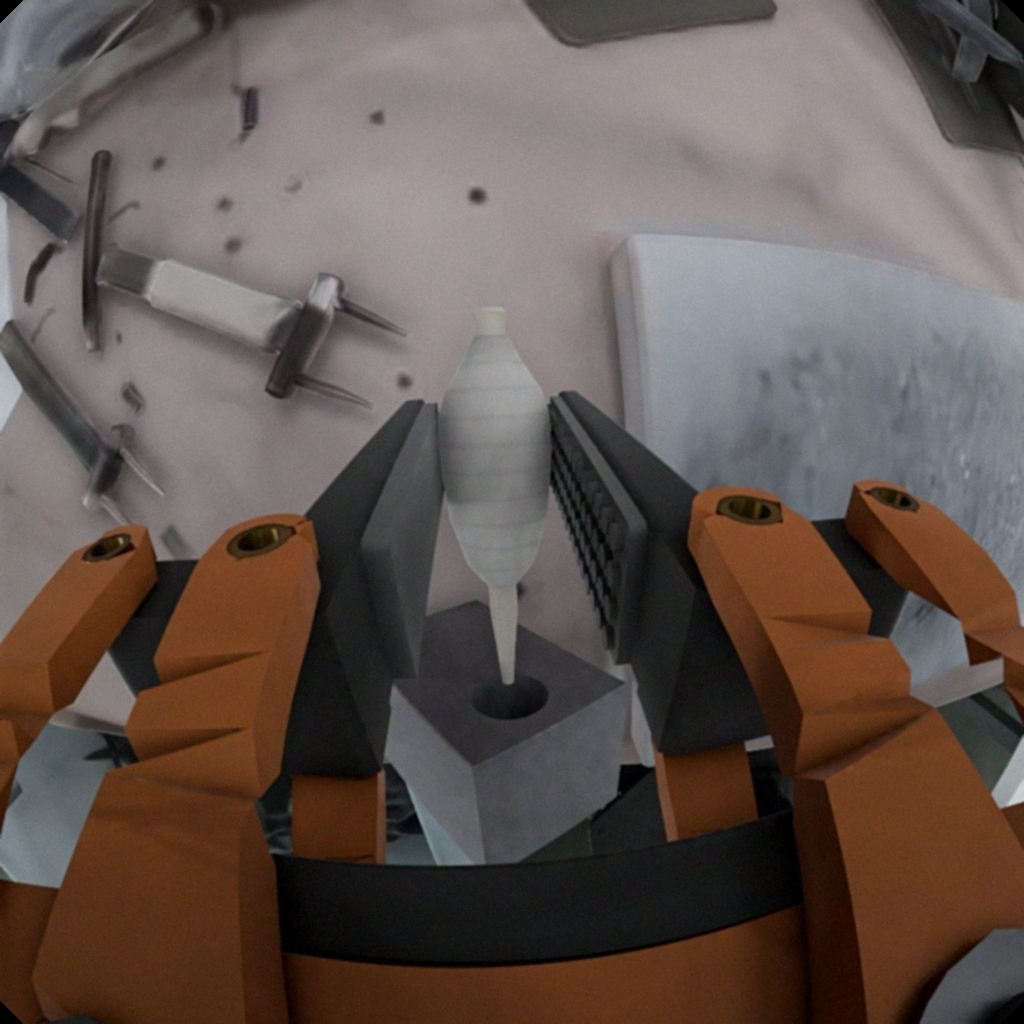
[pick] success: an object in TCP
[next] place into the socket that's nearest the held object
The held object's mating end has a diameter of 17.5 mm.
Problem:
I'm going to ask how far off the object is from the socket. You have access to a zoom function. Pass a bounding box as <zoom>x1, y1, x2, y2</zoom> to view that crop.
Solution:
<zoom>290, 430, 670, 810</zoom>
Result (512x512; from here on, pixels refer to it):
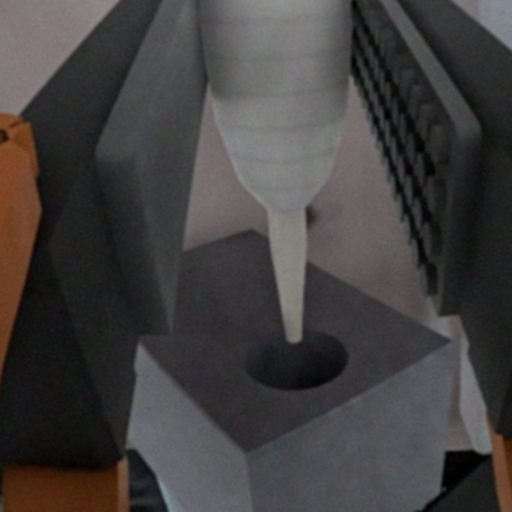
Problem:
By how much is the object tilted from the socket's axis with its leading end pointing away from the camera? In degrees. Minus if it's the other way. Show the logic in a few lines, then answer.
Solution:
If it were straight, the object would be seen about 55° from end-on
It's seen about 56° from end-on
Its back end leans 56 - 55 = 1° away from the camera, so its leading end points toward the camera
Answer: -1
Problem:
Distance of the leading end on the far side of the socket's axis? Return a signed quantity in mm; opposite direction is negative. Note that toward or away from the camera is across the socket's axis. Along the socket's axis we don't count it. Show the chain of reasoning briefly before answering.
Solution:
Leading end at (293, 338), socket at (295, 357)
Gap along the axis ≈ 2.5 mm
Pushed straight in, it lands at (294, 349)
Its miss has a component of 9.0 px away from the camera
Scale that way ≈ 3.0 px/mm
Offset = 9.0 / 3.0 = 3.0 mm
Answer: 3.0
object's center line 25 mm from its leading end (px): (287, 221)
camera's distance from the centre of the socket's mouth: 12.7 cm
